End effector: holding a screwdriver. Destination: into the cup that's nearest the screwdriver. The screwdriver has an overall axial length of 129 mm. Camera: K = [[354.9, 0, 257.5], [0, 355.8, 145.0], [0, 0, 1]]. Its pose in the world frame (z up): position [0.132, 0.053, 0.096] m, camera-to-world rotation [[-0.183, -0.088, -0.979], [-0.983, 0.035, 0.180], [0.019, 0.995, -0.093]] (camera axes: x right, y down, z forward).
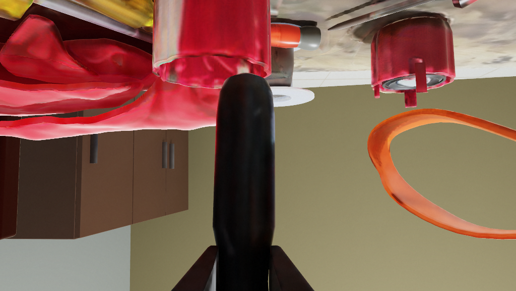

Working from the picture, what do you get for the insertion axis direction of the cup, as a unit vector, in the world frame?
[0.00, 0.00, -1.00]
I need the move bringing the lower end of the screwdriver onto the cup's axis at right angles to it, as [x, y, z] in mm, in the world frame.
[-19.1, 18.7, 0.0]
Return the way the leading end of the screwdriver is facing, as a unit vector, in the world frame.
[-0.20, 0.02, -0.98]
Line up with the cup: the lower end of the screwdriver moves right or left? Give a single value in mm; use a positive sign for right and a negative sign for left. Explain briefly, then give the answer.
Leading end at (246, 78), cup at (213, 73)
Gap along the axis ≈ 8.8 mm
Pushed straight in, it lands at (245, 55)
Its miss has a component of 32.7 px right
Scale that way ≈ 2.5 px/mm
Offset = 32.7 / 2.5 = 13.1 mm
So: -13.1
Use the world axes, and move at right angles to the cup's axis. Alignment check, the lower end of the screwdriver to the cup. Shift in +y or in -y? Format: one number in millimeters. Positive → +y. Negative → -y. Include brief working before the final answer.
Move right ≈ -13.1 mm, along [-0.26, -0.97, 0.00]
Move away from the camera ≈ 23.3 mm, along [-0.97, 0.26, 0.00]
y: -13.1 × -0.97 + 23.3 × 0.26 = 18.8 mm
So: 18.8
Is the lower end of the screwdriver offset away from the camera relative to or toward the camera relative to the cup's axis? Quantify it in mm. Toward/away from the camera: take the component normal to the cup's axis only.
23.3 mm toward
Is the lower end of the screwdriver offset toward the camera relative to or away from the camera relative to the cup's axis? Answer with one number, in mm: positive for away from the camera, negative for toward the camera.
-23.3
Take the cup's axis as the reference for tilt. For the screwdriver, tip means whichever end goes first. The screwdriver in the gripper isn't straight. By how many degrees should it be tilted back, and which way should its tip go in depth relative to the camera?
11°, tip toward the camera
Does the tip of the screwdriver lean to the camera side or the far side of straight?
It leans to the far side, by 11°.
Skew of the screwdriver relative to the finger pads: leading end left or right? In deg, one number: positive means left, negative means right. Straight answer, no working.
0
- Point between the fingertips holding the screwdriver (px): (244, 261)
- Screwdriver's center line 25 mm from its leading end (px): (245, 144)
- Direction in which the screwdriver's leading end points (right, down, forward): [0.00, -0.96, 0.29]
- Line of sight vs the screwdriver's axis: 63°
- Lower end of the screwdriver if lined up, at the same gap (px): (213, 93)
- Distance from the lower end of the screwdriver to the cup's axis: 26.7 mm
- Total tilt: 11°
